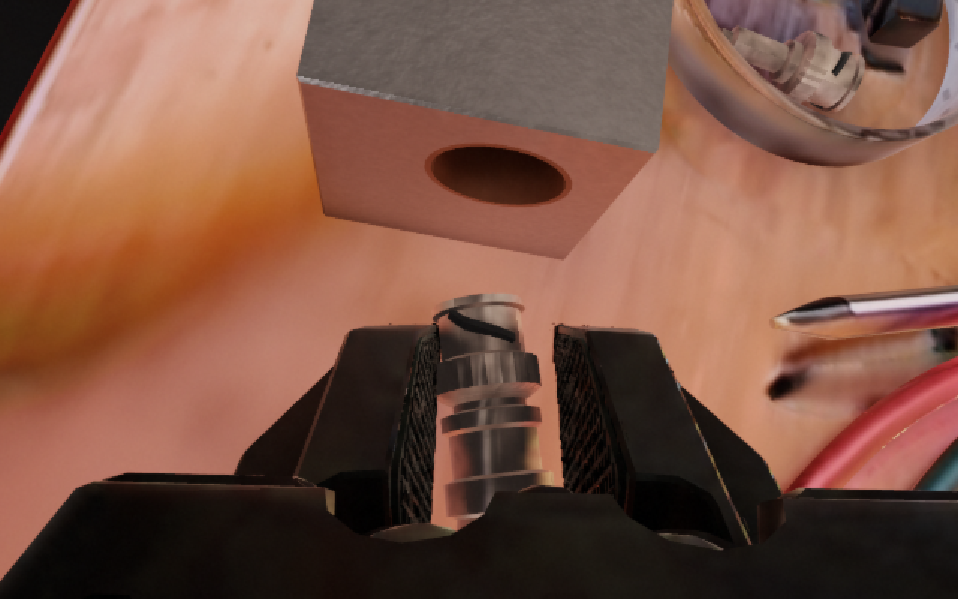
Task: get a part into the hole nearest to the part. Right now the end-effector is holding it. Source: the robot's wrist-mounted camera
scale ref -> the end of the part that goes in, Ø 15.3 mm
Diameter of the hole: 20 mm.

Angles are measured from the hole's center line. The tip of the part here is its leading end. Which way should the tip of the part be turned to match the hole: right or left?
Right
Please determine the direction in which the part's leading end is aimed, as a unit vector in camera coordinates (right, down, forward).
[-0.11, -0.96, 0.26]
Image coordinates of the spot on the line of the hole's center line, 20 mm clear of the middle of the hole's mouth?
[477, 308]
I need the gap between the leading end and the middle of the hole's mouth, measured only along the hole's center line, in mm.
20
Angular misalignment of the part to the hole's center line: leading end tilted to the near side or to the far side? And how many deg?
1.4° to the far side
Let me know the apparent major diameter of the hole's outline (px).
136
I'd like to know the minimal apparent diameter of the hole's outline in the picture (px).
55
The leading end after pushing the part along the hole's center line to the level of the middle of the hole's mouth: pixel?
[497, 176]
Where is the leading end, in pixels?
[477, 306]
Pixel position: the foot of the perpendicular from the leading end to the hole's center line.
[477, 307]
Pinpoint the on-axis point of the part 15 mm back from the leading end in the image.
[490, 413]
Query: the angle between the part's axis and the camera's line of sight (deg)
75.4
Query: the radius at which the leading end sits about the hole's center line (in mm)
1
